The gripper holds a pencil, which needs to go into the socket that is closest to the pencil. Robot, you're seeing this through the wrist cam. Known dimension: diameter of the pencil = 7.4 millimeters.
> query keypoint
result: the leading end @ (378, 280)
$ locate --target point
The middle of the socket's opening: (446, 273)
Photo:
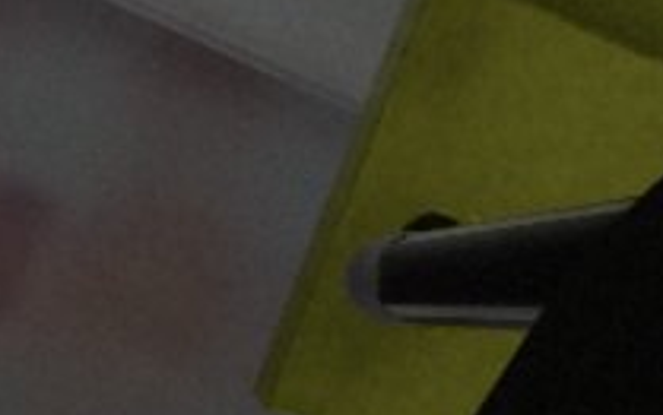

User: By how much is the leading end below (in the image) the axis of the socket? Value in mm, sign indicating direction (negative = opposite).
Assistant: 0.2
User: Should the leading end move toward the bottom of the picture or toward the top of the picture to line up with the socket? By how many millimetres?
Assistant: 0.2 mm up
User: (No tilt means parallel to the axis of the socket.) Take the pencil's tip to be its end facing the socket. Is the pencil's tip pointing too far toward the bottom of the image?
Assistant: Yes
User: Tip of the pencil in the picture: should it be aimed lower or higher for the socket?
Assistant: higher
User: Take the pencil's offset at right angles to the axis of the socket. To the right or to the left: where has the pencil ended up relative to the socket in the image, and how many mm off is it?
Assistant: To the left, 8.5 mm
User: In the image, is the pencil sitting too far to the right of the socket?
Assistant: No
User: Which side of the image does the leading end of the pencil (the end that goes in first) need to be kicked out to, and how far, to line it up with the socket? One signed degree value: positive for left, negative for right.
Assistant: -3°
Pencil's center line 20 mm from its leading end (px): (433, 277)
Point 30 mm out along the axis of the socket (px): (522, 284)
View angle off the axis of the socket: 11°
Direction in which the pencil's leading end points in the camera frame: [-0.33, 0.10, 0.94]
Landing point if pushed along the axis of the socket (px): (357, 276)
